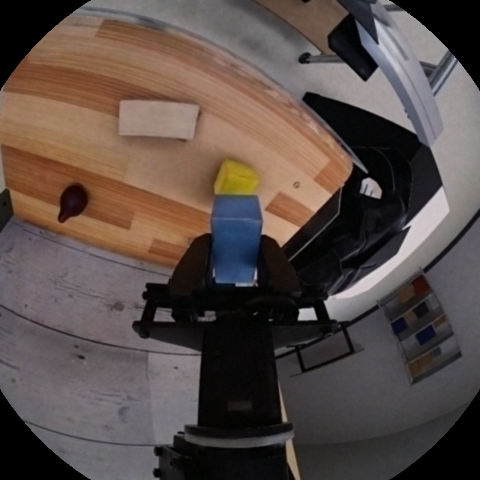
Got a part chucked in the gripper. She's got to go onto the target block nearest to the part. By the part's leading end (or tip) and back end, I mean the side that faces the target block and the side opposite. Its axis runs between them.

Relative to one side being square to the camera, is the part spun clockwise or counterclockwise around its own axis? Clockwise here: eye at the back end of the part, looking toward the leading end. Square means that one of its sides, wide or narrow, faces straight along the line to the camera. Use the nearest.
Clockwise
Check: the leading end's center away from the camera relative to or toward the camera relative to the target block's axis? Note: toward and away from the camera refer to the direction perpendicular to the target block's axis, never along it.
Away
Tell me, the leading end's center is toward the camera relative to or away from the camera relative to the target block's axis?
Away
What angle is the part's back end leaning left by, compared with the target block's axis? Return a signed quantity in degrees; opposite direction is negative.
7
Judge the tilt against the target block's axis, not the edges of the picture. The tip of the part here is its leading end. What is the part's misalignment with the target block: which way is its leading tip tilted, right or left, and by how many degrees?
Right, 7 degrees
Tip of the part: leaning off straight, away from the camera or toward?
Away
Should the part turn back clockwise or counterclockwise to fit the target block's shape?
clockwise
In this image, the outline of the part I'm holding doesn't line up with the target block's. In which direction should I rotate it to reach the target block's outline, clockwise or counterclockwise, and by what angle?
Clockwise, 19°.
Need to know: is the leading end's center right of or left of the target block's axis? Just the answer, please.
Left
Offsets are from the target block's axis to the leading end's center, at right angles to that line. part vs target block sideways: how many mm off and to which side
9.3 mm, left
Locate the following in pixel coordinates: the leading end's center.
(235, 229)
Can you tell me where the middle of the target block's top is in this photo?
(237, 191)
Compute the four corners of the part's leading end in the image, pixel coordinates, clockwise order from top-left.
(214, 193), (258, 194), (251, 256), (217, 256)
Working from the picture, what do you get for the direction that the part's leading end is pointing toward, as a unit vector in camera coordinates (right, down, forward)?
[-0.03, -0.68, 0.73]
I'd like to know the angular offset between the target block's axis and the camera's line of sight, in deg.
33°
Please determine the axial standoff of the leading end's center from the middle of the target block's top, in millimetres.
32.7 mm
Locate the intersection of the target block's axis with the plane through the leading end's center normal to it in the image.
(244, 215)
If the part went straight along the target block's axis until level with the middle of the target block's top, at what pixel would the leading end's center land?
(229, 203)
